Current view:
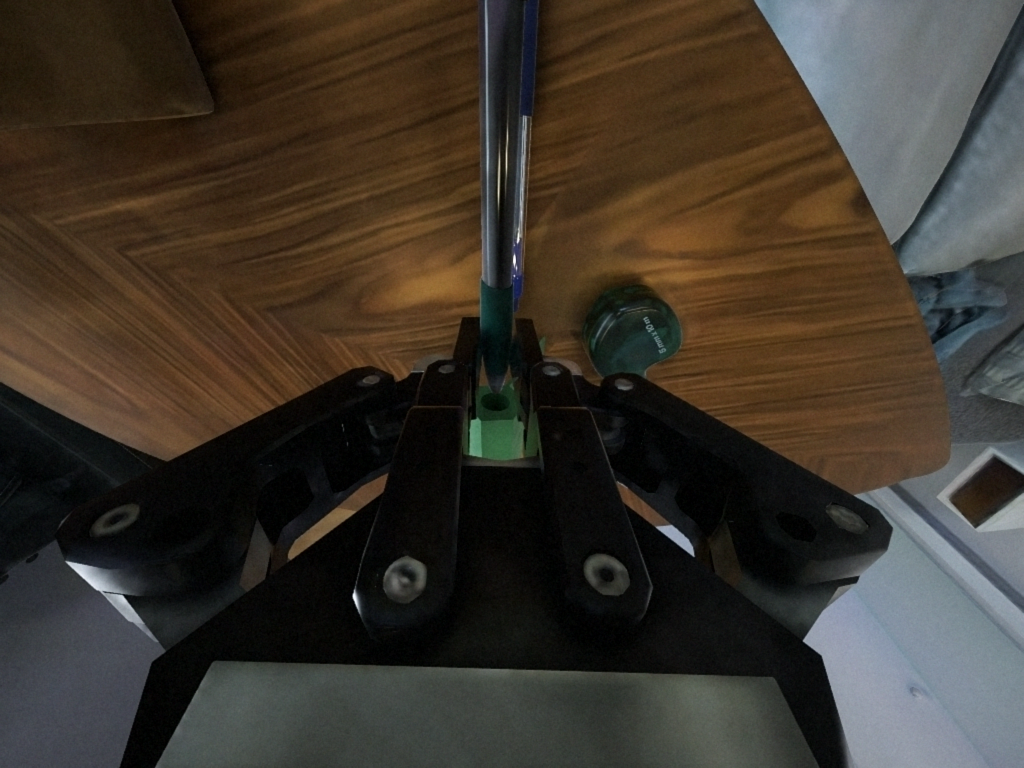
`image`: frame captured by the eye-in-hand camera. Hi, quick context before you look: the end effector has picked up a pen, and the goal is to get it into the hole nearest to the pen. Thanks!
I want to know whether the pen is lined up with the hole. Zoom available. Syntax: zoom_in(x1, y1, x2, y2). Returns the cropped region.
zoom_in(420, 290, 580, 450)
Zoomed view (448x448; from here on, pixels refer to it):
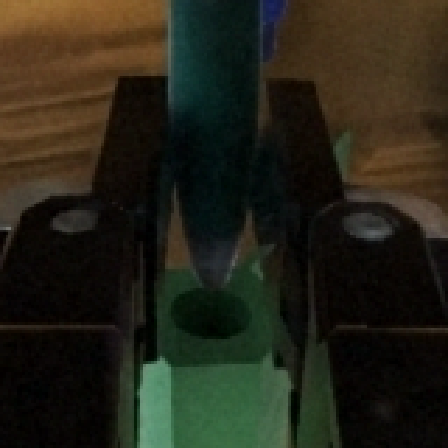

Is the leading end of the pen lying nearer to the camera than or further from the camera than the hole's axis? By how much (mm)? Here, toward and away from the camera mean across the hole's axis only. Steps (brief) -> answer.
Leading end at (211, 285), hole at (210, 313)
Gap along the axis ≈ 9.8 mm
Pushed straight in, it lands at (211, 332)
Its miss has a component of 19.8 px nearer to the camera
Scale that way ≈ 4.29 px/mm
Offset = 19.8 / 4.29 = 4.6 mm
Final answer: 4.6 mm nearer

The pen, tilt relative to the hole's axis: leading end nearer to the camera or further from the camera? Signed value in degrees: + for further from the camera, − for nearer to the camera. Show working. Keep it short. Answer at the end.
Leading end at (211, 285)
30 mm back along its center line: (215, 127)
If it were straight, that would be at (212, 111)
The difference has a component of 14.7 px nearer to the camera
At about 4.0 px/mm, that's 14.7 / 4.0 = 3.7 mm
Its tail end leans asin(3.7 / 30) = 7° that way, so its leading end points further from the camera
Final answer: 7

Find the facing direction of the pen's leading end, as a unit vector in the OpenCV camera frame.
[-0.05, 0.69, 0.72]
